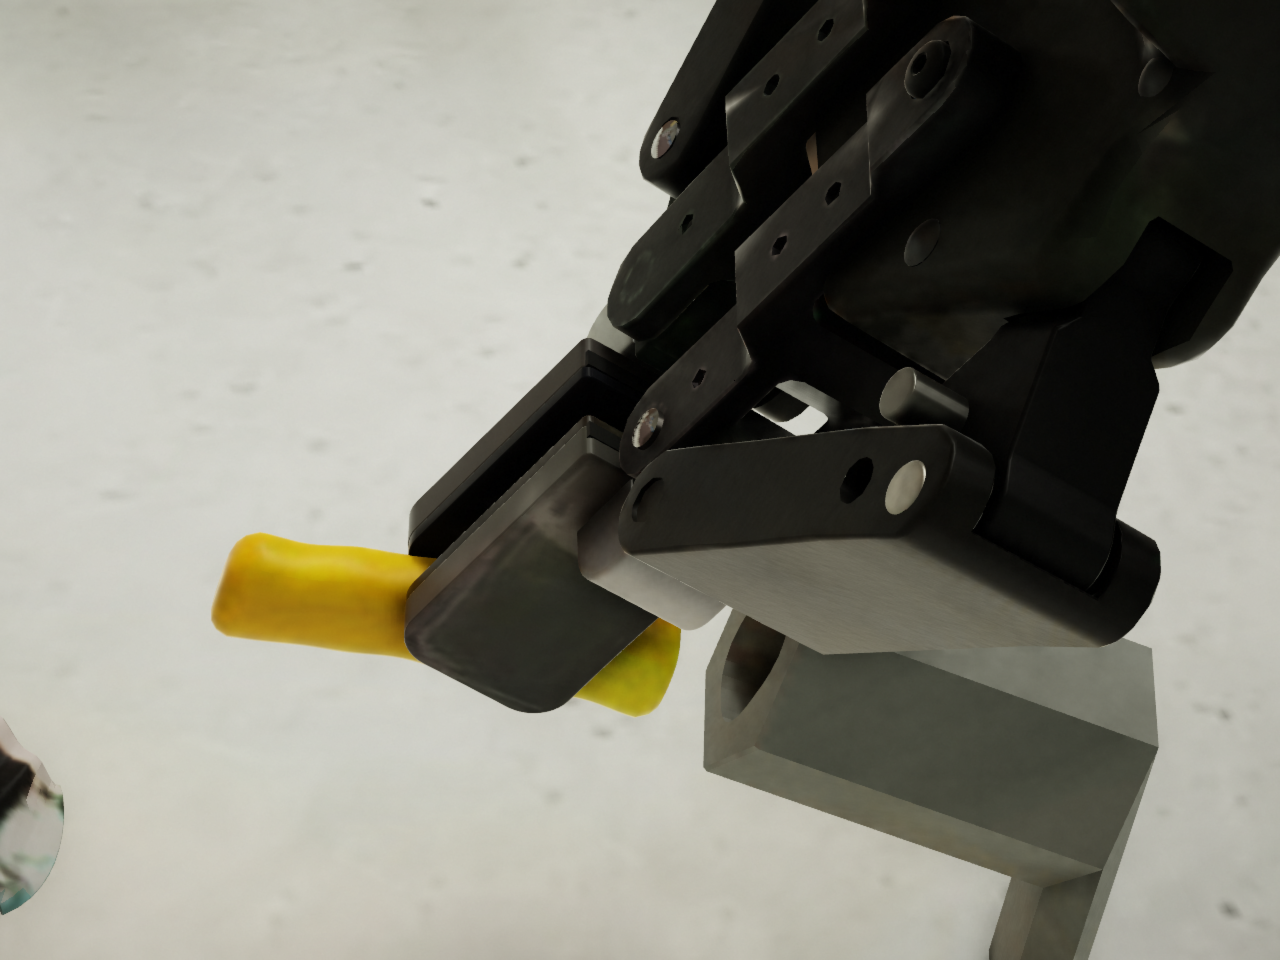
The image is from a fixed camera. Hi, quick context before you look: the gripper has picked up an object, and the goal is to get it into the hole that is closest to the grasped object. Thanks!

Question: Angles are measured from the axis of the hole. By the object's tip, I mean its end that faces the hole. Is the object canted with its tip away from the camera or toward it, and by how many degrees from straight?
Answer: Tip toward the camera, 5°
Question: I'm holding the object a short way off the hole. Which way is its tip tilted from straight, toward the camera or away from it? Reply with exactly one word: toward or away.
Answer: toward
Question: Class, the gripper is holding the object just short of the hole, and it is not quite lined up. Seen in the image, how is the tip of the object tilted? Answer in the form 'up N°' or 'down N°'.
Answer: up 8°
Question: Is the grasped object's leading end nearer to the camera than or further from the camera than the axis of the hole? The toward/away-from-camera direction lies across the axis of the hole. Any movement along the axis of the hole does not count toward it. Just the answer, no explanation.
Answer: nearer
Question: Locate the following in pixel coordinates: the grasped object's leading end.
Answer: [673, 665]
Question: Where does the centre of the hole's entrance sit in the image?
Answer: [755, 647]
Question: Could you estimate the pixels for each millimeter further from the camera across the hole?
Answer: 2.7
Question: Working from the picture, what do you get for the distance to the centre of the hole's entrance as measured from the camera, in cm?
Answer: 55.5 cm
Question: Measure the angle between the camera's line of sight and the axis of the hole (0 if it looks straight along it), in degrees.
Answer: 72
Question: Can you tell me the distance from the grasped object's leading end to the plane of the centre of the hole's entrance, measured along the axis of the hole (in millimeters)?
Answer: 9
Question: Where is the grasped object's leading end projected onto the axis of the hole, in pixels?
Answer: [684, 621]
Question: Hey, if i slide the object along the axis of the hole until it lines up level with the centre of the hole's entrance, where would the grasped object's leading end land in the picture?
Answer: [745, 690]
